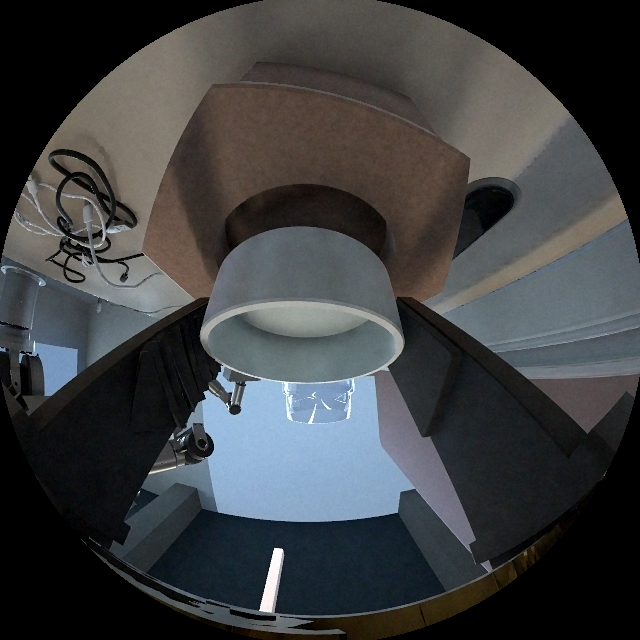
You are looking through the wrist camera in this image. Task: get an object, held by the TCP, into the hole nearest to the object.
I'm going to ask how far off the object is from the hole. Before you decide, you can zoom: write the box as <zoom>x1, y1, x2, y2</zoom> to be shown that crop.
<zoom>70, 50, 430, 410</zoom>
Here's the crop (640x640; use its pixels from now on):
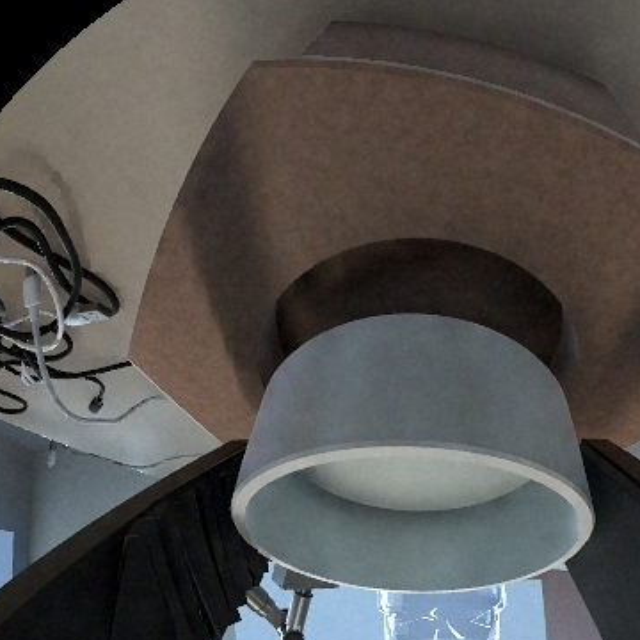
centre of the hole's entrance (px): (417, 385)
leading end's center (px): (414, 434)
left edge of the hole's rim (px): (263, 387)
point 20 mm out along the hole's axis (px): (415, 462)
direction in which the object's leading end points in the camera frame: [-0.01, -0.86, 0.51]
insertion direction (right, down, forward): [-0.02, -0.87, 0.49]
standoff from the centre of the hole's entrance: 8 mm
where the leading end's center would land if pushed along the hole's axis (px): (415, 407)
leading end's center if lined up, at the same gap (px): (416, 414)
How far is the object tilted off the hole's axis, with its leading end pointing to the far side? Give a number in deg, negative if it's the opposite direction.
1
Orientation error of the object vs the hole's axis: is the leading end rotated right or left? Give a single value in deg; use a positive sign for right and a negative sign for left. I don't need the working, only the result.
1
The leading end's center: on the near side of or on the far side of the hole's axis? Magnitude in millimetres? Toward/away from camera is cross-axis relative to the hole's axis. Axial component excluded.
8 mm to the far side
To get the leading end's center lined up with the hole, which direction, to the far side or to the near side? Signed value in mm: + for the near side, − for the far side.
8
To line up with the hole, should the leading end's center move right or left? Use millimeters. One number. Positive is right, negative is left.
0
